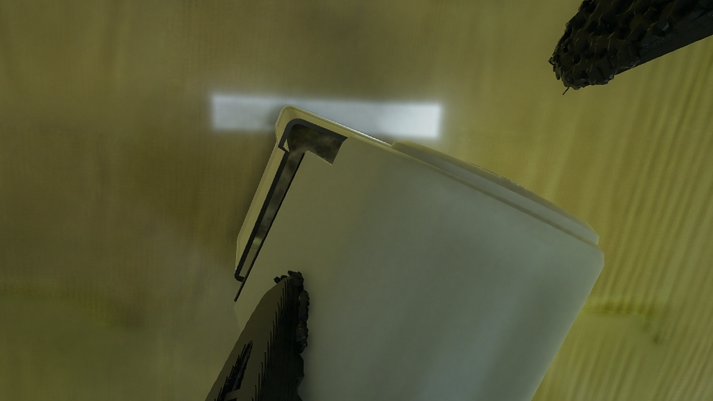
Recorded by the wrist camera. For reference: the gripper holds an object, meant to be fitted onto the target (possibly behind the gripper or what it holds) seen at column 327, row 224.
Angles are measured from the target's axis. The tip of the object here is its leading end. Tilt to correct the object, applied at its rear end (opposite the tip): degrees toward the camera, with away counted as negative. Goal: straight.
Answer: -6°
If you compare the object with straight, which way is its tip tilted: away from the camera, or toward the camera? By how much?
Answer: Away from the camera, 6 degrees
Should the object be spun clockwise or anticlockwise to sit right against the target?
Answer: anticlockwise
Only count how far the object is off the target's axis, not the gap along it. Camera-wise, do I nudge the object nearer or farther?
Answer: nearer
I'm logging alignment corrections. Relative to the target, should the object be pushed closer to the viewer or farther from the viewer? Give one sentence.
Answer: It should be pushed closer to the viewer.
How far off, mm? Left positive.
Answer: -1.4 mm
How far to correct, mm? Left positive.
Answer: 1.4 mm
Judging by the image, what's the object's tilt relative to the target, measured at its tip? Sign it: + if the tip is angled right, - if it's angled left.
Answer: -10°
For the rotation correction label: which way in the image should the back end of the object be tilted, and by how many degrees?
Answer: Left, 10°
